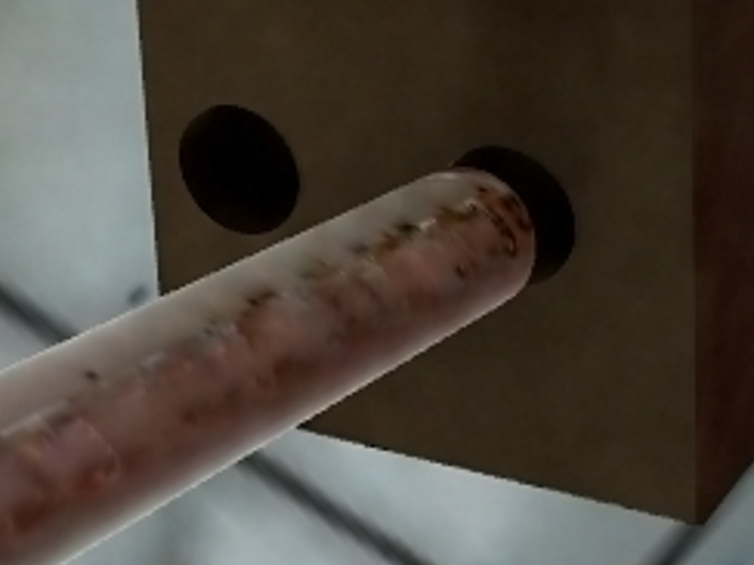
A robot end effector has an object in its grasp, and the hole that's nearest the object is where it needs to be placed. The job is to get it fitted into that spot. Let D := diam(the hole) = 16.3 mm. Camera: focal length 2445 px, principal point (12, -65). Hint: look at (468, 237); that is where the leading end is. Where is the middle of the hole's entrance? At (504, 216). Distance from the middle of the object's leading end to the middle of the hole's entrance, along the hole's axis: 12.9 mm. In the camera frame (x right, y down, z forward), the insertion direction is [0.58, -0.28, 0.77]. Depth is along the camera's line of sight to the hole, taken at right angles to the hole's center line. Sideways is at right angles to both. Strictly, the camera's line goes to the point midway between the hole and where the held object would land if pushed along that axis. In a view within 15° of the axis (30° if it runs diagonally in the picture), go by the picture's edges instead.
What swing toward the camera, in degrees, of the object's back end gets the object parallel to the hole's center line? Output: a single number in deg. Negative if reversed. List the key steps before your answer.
Leading end at (468, 237)
50 mm back along its center line: (234, 360)
If it were straight, that would be at (224, 446)
The difference has a component of 57.9 px toward the camera
At about 8.5 px/mm, that's 57.9 / 8.5 = 6.8 mm
Its back end leans asin(6.8 / 50) = 8° that way, so its leading end points away from the camera
=> -8
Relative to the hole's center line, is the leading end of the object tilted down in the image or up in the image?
down
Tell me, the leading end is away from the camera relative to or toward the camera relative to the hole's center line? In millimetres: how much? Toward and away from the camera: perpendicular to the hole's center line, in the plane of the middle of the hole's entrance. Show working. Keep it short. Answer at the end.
Leading end at (468, 237), hole at (504, 216)
Gap along the axis ≈ 12.9 mm
Pushed straight in, it lands at (520, 192)
Its miss has a component of 27.5 px toward the camera
Scale that way ≈ 7.67 px/mm
Offset = 27.5 / 7.67 = 3.6 mm
=> 3.6 mm toward
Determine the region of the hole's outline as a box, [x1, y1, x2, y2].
[437, 146, 574, 285]
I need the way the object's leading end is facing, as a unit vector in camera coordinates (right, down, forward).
[0.56, -0.12, 0.82]
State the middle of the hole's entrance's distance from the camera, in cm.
27.5 cm
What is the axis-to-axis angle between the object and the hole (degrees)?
10
